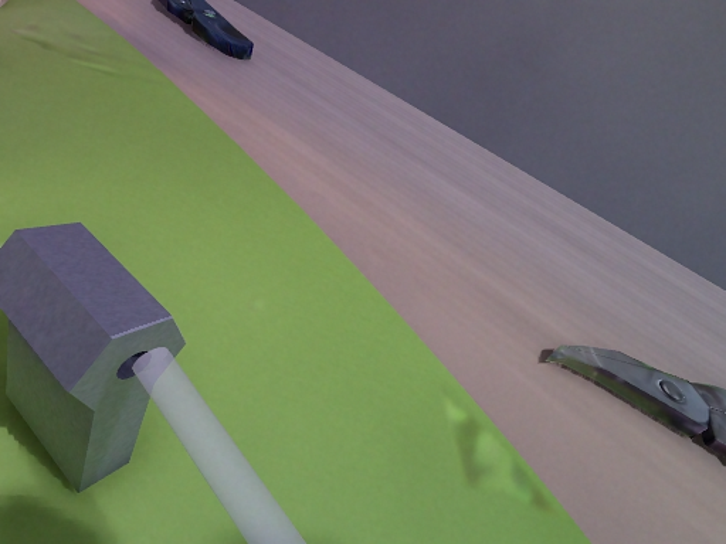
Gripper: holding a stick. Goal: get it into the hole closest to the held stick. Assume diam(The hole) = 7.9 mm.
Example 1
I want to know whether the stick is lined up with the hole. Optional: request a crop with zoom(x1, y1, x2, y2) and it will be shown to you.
zoom(50, 240, 330, 520)
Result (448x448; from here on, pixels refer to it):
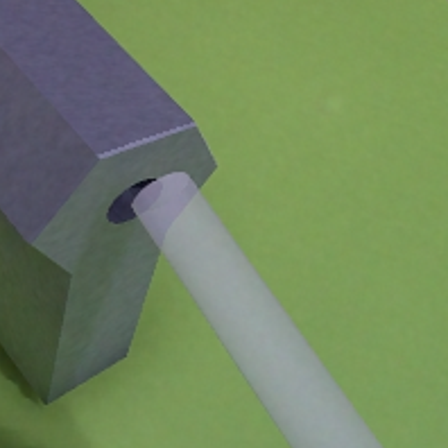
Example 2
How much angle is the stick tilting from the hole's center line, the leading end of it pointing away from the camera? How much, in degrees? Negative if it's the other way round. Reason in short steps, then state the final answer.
If it were straight, the stick would be seen about 61° from end-on
It's seen about 64° from end-on
Its rear end leans 64 - 61 = 3° away from the camera, so its leading end points towards the camera
Answer: -3
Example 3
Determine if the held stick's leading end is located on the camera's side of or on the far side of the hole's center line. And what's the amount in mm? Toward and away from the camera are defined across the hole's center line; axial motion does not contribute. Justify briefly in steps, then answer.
Leading end at [161, 192], hole at [135, 200]
Gap along the axis ≈ 5.7 mm
Pushed straight in, it lands at [135, 163]
Its miss has a component of 30.5 px towards the camera
Scale that way ≈ 3.89 px/mm
Offset = 30.5 / 3.89 = 7.8 mm
Answer: 7.8 mm to the camera's side
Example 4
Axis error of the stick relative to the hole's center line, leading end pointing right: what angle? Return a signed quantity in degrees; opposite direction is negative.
6
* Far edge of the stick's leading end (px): [169, 201]
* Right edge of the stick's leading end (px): [188, 174]
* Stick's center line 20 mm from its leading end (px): [247, 317]
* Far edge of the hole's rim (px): [145, 211]
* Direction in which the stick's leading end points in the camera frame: [-0.67, -0.68, 0.31]
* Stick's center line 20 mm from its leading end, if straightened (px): [261, 302]
